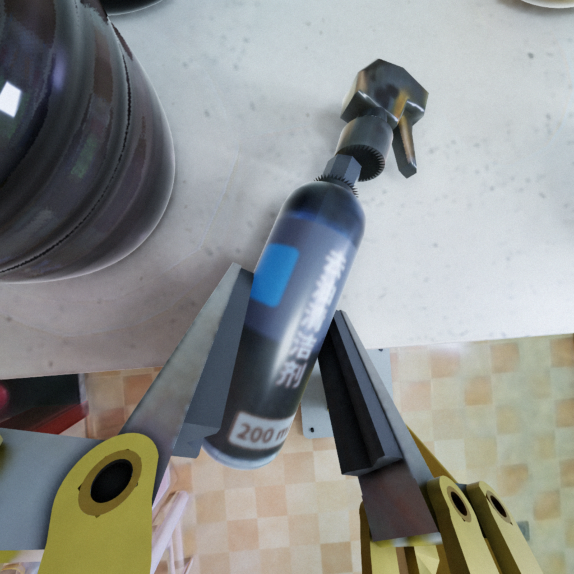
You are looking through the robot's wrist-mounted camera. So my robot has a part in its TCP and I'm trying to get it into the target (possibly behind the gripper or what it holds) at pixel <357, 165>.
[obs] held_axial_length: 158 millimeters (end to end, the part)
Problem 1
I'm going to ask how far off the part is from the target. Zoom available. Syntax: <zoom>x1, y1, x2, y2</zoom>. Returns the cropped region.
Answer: <zoom>250, 110, 450, 310</zoom>
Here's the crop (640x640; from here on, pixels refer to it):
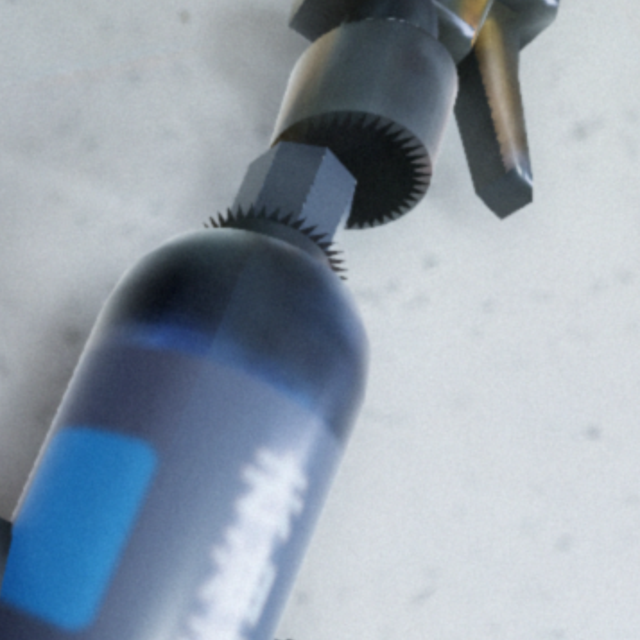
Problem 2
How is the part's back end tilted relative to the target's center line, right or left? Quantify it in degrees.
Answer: 5.0° left
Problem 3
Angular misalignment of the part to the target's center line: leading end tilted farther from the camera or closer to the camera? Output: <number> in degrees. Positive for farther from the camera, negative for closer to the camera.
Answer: 4.5
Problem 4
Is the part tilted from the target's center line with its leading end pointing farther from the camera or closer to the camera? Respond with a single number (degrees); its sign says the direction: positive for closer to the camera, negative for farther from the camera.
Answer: -4.5
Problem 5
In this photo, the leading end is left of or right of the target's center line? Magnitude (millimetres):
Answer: 7.0 mm left
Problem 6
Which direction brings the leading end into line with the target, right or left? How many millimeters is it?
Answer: 7.0 mm right
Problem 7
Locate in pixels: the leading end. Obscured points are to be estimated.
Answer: (300, 188)
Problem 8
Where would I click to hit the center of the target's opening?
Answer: (343, 178)
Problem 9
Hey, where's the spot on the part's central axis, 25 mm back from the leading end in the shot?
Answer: (251, 308)
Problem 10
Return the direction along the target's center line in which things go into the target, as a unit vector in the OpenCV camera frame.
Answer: [0.29, -0.96, 0.01]
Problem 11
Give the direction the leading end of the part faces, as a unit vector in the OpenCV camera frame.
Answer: [0.38, -0.92, 0.07]
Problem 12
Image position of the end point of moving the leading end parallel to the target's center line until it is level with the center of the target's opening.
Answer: (305, 172)
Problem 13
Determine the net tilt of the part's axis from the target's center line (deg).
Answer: 6.7
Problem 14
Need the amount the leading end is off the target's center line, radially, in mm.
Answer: 7.0
